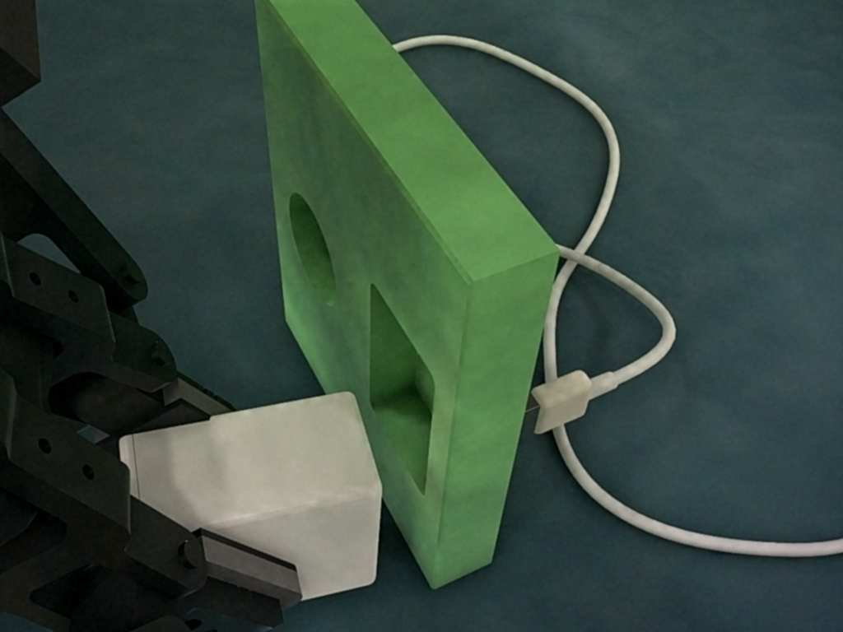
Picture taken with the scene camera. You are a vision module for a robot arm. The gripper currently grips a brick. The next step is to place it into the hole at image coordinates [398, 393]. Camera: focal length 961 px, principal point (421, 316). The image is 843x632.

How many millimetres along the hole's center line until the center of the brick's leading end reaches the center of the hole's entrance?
10.2 mm
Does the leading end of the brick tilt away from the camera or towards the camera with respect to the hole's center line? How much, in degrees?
4° towards
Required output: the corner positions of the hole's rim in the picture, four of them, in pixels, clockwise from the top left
(370, 278), (435, 380), (424, 499), (369, 403)
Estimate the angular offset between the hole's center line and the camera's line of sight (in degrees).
74
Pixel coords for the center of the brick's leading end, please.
(365, 489)
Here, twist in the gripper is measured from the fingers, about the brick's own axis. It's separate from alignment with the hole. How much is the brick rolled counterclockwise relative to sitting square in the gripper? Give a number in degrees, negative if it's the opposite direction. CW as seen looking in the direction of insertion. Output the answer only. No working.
5
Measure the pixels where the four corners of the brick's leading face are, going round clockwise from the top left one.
(353, 386), (384, 488), (377, 585), (350, 489)
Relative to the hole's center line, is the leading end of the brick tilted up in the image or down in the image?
down
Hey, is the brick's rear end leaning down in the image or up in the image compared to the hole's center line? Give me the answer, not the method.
up
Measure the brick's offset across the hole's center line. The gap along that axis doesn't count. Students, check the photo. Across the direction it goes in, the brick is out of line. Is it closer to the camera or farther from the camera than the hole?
Farther
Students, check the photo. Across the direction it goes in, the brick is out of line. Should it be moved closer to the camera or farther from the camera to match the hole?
Closer
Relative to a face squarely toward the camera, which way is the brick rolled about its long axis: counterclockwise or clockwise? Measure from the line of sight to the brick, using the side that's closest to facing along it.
counterclockwise
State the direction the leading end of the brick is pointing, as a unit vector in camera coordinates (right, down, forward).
[0.96, -0.16, 0.23]
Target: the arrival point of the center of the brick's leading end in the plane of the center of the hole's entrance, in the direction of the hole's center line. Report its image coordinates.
(406, 472)
